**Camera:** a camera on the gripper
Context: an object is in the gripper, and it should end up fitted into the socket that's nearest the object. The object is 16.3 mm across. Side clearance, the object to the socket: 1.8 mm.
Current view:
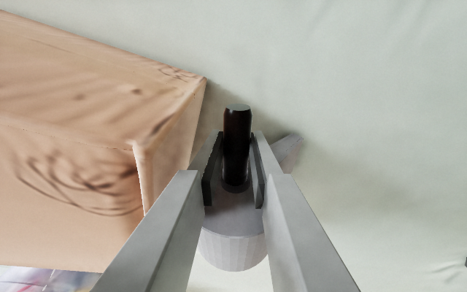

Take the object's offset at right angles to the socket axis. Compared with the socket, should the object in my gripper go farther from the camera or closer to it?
It should go closer to the camera.
